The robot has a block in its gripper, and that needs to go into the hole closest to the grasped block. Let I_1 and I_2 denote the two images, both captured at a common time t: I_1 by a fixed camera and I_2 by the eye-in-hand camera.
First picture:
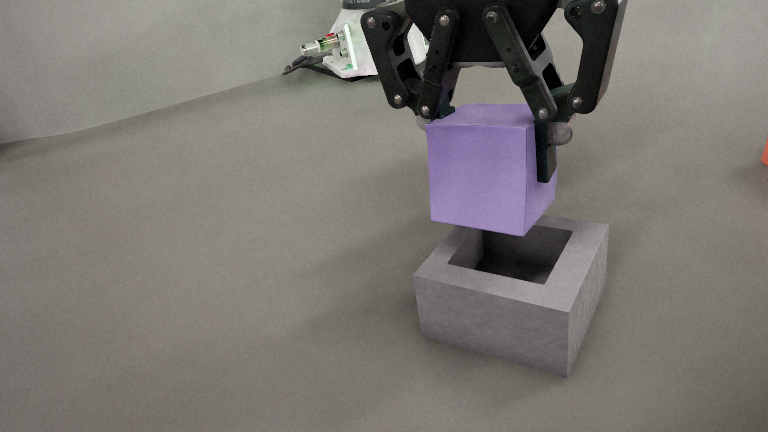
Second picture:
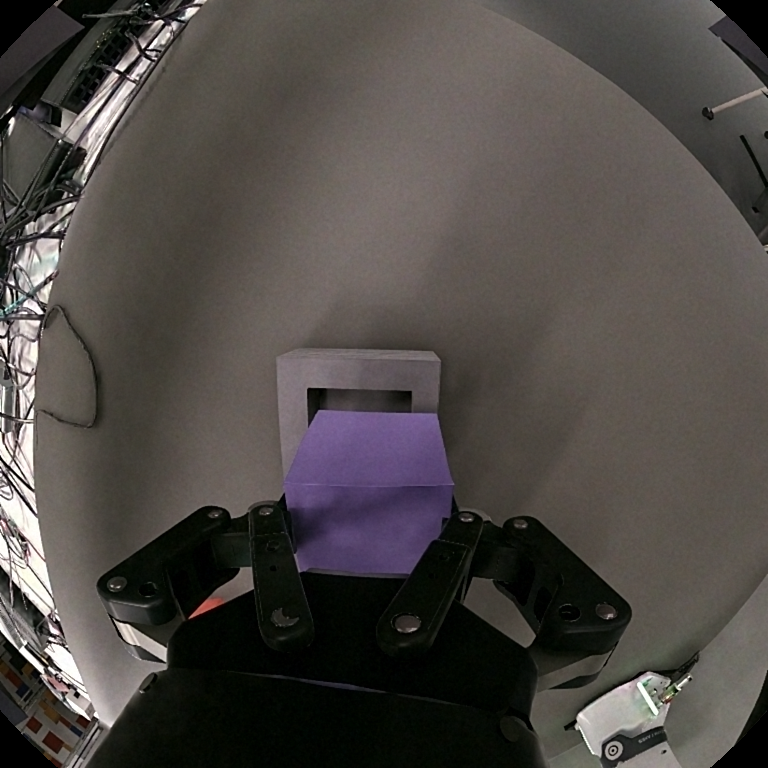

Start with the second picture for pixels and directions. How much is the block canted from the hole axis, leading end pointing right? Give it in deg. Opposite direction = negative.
-1
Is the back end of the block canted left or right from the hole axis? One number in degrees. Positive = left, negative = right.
-1
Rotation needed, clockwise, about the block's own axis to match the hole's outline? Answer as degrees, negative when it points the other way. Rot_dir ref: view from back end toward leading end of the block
0
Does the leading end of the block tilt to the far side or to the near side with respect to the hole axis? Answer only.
near side
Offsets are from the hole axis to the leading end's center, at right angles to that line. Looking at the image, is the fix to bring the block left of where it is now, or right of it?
The fix is to bring it left.
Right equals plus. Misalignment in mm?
12.7 mm
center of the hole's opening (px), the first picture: (510, 247)
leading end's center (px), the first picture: (492, 210)
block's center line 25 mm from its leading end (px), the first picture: (492, 173)
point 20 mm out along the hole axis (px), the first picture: (509, 220)
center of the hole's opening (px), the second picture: (359, 438)
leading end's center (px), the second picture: (377, 461)
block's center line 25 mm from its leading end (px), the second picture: (374, 489)
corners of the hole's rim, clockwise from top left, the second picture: (306, 387), (416, 391), (411, 486), (310, 481)
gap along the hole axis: 22.8 mm
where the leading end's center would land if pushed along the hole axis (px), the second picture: (380, 445)
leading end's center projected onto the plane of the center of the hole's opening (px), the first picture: (494, 240)
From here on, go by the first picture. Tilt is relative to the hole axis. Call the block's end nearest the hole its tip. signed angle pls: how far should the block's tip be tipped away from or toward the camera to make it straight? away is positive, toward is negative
+7°
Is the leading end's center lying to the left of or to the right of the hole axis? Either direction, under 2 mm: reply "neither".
left
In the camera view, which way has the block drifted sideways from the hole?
To the left
